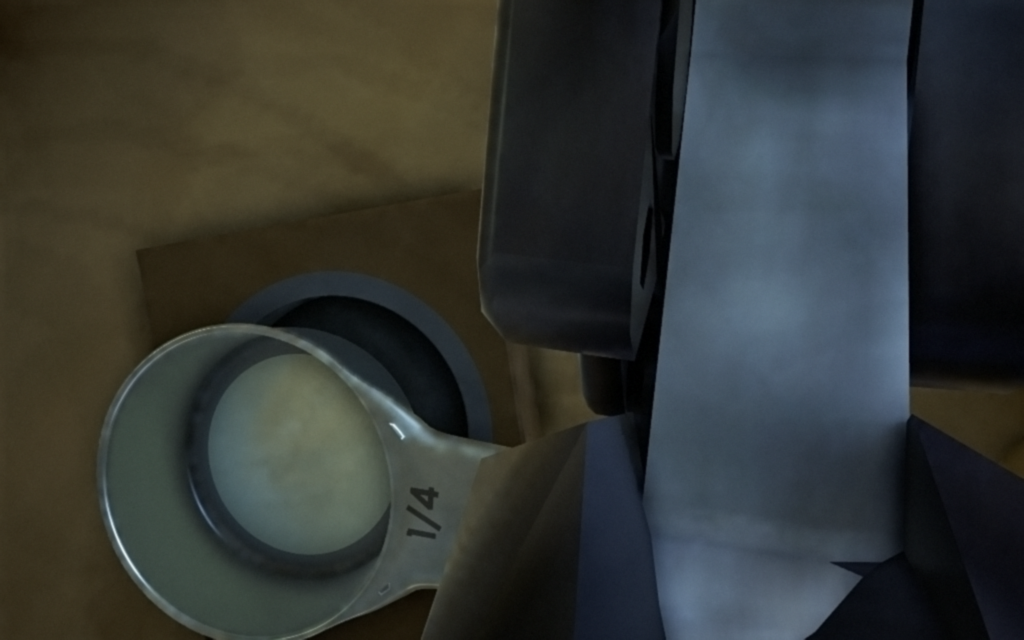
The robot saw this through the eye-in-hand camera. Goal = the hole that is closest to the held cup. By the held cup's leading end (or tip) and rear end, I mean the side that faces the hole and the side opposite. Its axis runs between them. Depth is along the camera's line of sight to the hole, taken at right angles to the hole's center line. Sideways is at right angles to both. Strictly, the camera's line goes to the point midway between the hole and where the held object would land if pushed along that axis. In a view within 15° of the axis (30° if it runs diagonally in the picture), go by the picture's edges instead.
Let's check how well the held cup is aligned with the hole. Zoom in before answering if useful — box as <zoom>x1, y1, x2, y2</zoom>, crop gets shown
<zoom>50, 100, 590, 640</zoom>
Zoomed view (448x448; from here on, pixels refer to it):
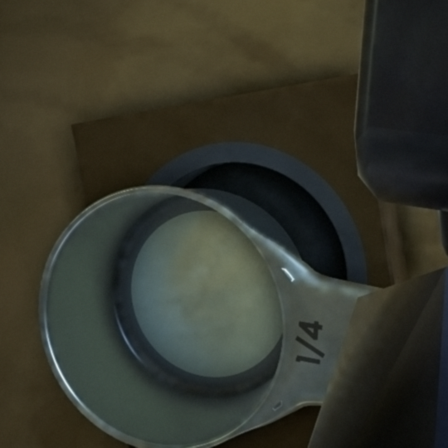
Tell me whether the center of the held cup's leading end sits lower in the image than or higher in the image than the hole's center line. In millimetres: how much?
0.8 mm lower
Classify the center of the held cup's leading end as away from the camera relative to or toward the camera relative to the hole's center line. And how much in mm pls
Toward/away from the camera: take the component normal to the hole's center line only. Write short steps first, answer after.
Leading end at [209, 293], hole at [237, 275]
Gap along the axis ≈ 0.2 mm
Pushed straight in, it lands at [210, 293]
Its miss has a component of 32.4 px away from the camera
Scale that way ≈ 3.64 px/mm
Offset = 32.4 / 3.64 = 8.9 mm
=> 8.9 mm away
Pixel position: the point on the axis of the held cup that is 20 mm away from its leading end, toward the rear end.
[171, 314]
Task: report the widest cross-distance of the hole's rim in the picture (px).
227
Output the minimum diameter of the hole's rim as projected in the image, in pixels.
208
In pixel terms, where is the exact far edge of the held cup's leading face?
[127, 338]
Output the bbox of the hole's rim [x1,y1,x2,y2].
[134, 162, 346, 385]
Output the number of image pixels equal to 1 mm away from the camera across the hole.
3.7
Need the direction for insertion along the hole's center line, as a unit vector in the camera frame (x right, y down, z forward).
[0.20, -0.08, 0.98]
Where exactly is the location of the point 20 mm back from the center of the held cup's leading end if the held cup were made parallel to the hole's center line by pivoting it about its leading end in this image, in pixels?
[170, 315]
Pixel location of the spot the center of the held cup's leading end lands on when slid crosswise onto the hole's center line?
[236, 275]
